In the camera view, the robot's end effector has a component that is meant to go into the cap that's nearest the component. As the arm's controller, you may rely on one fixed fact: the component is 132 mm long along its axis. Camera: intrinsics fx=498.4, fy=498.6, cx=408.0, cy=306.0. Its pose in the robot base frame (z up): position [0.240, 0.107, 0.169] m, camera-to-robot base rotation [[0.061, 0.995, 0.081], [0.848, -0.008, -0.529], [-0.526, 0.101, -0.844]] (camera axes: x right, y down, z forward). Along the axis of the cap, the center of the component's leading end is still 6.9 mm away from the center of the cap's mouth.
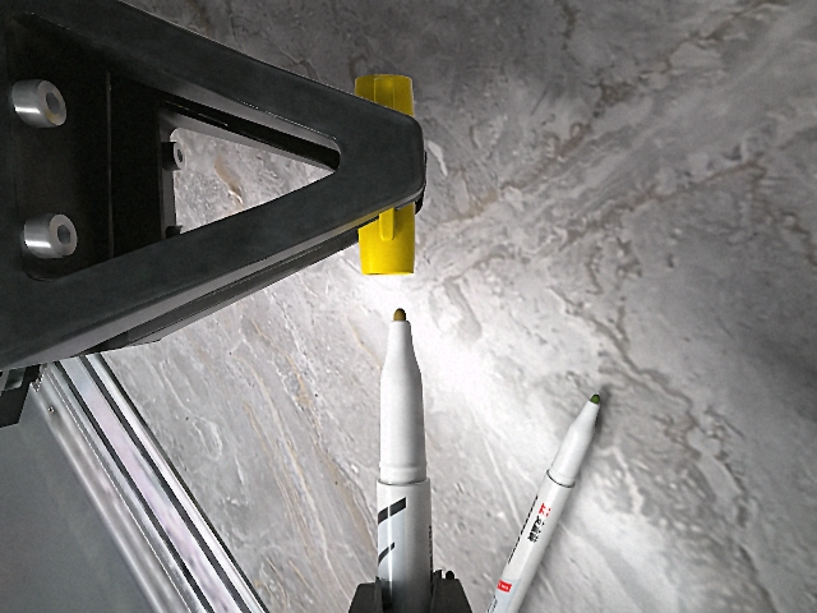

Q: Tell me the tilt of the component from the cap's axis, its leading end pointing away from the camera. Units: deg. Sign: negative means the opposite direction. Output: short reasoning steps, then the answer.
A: If it were straight, the component would be seen about 91° from end-on
It's seen about 82° from end-on
Its tail end leans 91 - 82 = 9° nearer to the camera, so its leading end points further from the camera
Final answer: 9
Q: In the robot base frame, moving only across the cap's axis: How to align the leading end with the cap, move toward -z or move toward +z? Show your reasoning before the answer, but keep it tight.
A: Move to the right ≈ -2.2 mm, along [0.04, 0.83, -0.55]
Move further from the camera ≈ 6.8 mm, along [0.06, -0.55, -0.83]
z: -2.2 × -0.55 + 6.8 × -0.83 = -4.4 mm
Final answer: -z
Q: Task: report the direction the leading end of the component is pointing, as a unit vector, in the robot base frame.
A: [-0.98, -0.09, -0.20]
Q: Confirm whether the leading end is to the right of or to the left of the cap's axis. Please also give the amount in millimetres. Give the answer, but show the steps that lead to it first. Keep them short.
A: Leading end at (399, 307), cap at (388, 274)
Gap along the axis ≈ 6.9 mm
Pushed straight in, it lands at (398, 272)
Its miss has a component of 10.9 px to the right
Scale that way ≈ 4.95 px/mm
Offset = 10.9 / 4.95 = 2.2 mm
Final answer: 2.2 mm right
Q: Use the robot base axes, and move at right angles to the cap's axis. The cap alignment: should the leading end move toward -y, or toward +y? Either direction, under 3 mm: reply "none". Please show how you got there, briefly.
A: Move to the right ≈ -2.2 mm, along [0.04, 0.83, -0.55]
Move further from the camera ≈ 6.8 mm, along [0.06, -0.55, -0.83]
y: -2.2 × 0.83 + 6.8 × -0.55 = -5.6 mm
Final answer: -y
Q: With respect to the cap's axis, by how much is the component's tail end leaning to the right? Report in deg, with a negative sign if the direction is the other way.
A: 0
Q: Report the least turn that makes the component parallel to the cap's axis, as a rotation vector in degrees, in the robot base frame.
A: [0, 8, -5]
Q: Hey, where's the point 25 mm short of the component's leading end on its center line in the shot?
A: (402, 438)
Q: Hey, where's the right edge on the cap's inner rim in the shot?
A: (410, 273)
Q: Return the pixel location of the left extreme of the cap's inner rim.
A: (364, 274)
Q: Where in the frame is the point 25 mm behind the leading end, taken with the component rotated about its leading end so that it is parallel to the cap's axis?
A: (402, 434)
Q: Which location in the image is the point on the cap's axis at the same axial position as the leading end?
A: (388, 307)
